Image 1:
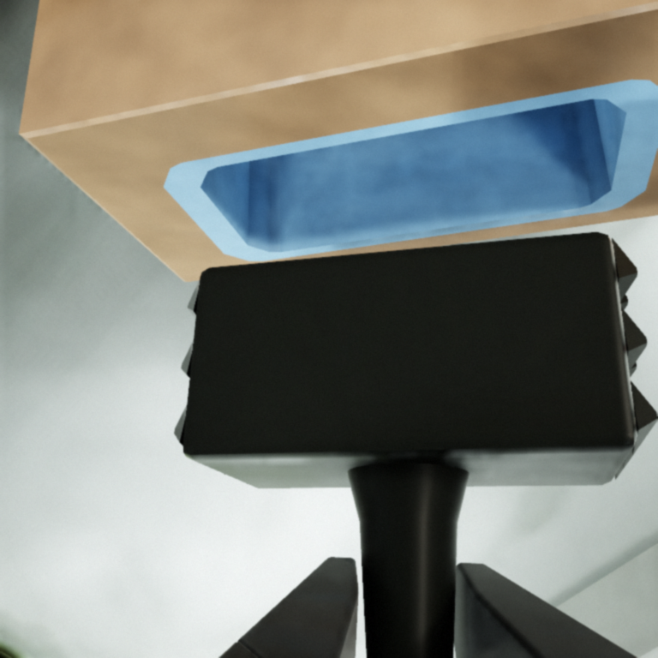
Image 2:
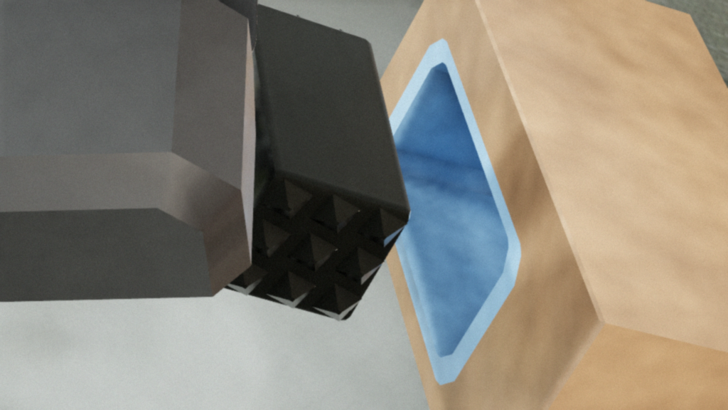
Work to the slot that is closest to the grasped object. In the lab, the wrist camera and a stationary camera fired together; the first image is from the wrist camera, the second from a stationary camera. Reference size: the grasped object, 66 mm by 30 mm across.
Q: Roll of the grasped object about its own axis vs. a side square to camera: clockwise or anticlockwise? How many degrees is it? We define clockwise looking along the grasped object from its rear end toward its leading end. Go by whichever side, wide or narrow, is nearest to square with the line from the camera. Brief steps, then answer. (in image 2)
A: Across its leading end, its midline runs from (330, 230) to (393, 122)
Square to the camera, that would run from (340, 246) to (382, 107)
So it's rolled about 33° clockwise
=> clockwise, 33°
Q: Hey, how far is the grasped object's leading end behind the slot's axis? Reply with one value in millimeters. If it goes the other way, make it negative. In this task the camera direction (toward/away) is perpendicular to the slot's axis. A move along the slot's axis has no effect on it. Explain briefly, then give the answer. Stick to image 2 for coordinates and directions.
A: Image 2: leading end at (361, 177), slot at (441, 205)
Image 1: leading end at (405, 287), slot at (409, 188)
Let g be the gap along the axis, d the offset away from image 2's camera, and s the offset downward in image 2
s ≈ -1.4 mm
In image 2 it looks 17.2 mm out along the axis: 0.9 g + 0.43 d = 17.2
In image 1 it looks -1.8 mm across the axis (right is positive): -0.76 d + 0.65 s = -1.8
Solving: g = 18.6 mm, d = 1.2 mm
=> +1.2
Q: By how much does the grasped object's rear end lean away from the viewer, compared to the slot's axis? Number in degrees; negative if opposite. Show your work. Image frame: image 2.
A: If it were straight, the grasped object would be seen about 67° from end-on
It's seen about 69° from end-on
Its rear end leans 69 - 67 = 2° away from the viewer, so its leading end points toward the viewer
=> +2
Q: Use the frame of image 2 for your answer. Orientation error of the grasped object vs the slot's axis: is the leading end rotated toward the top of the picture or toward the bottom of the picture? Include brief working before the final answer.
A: Leading end at (361, 177)
20 mm back along its center line: (272, 150)
If it were straight, that would be at (272, 154)
The difference has a component of 4.0 px toward the top of the picture
At about 4.99 px/mm, that's 4.0 / 4.99 = 0.8 mm
Its rear end leans asin(0.8 / 20) = 2° that way, so its leading end points toward the bottom of the picture
=> down
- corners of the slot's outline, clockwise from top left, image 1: (188, 172), (630, 92), (608, 203), (256, 255)
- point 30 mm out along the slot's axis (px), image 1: (421, 354)
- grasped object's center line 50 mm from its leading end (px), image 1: (409, 620)
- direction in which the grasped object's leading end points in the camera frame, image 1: [0.03, -0.93, 0.36]
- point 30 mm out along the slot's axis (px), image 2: (311, 171)
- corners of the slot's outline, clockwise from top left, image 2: (441, 51), (514, 254), (441, 370), (378, 161)
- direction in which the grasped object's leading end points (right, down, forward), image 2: [0.89, 0.27, 0.37]
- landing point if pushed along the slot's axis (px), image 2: (440, 197)
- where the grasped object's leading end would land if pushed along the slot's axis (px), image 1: (398, 188)
